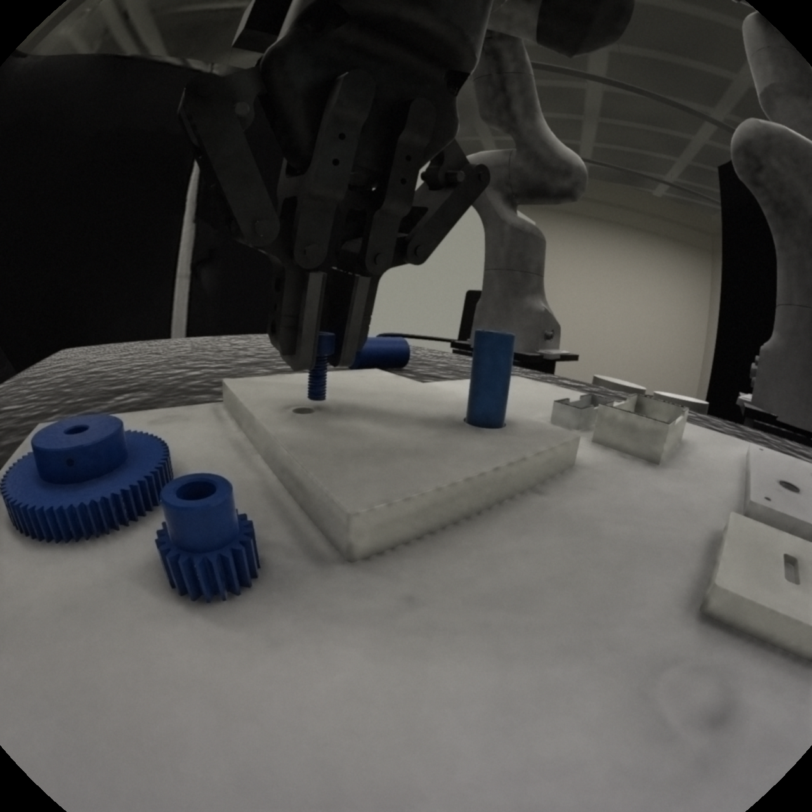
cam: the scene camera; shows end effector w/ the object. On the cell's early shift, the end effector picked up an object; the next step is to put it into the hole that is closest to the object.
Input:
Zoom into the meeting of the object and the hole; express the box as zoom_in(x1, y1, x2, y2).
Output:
zoom_in(260, 320, 380, 440)
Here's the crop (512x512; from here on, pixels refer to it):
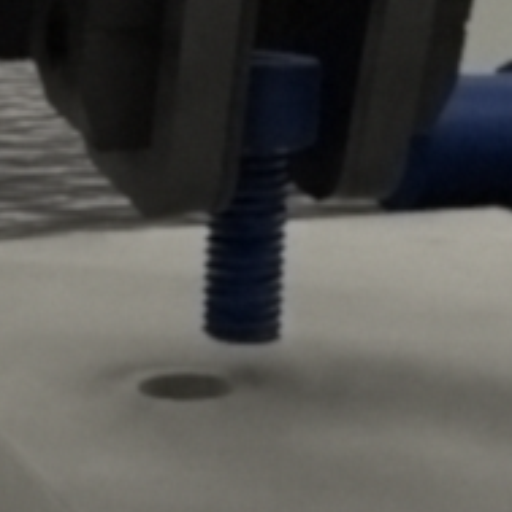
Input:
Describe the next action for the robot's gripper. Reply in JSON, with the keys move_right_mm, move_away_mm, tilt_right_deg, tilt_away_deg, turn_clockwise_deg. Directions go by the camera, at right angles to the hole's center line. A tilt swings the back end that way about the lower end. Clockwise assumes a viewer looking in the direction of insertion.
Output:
{"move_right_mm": -5.2, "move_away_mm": -5.3, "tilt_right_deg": -1, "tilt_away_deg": 1, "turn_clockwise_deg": 0}
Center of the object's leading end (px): (241, 334)
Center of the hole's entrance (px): (186, 385)
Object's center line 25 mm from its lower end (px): (254, 73)
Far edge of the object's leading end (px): (240, 324)
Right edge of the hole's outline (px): (235, 385)
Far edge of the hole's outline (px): (187, 371)
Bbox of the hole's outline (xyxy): [138, 372, 234, 398]
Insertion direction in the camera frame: [-0.07, 0.96, 0.26]
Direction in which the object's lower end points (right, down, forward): [-0.10, 0.96, 0.27]
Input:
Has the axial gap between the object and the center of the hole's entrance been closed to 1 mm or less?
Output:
No
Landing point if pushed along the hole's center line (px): (241, 369)
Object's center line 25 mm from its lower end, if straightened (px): (247, 73)
